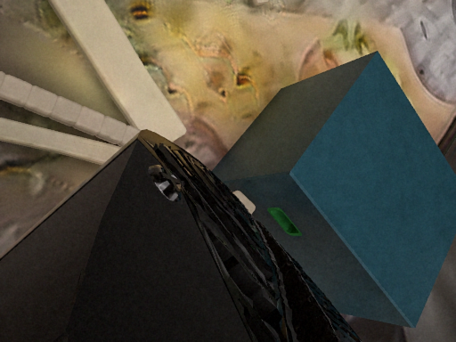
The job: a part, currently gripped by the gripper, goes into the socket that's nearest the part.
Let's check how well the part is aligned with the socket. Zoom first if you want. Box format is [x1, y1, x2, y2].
[190, 110, 330, 250]
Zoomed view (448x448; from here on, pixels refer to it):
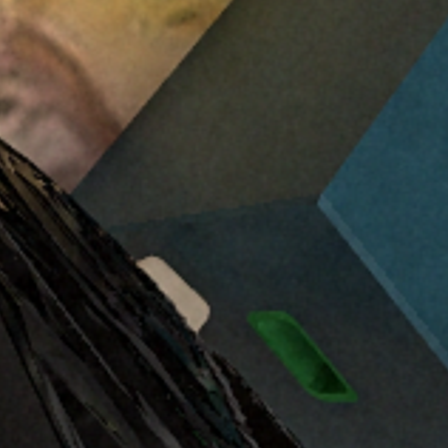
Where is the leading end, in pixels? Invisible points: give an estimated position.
(176, 283)
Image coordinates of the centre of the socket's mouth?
(301, 357)
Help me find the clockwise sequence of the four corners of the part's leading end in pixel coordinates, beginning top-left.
(136, 257), (155, 249), (217, 309), (196, 315)
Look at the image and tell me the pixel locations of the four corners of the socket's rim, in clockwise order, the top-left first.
(252, 321), (290, 319), (351, 393), (312, 392)
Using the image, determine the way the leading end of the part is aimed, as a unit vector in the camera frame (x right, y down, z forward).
[0.59, -0.70, 0.41]
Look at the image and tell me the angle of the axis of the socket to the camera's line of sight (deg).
63
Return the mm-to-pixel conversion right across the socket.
13.5
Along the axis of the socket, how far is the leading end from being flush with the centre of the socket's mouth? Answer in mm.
1.2 mm
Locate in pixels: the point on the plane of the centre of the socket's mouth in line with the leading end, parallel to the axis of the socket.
(185, 271)
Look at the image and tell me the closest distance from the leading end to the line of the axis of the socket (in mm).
10.8
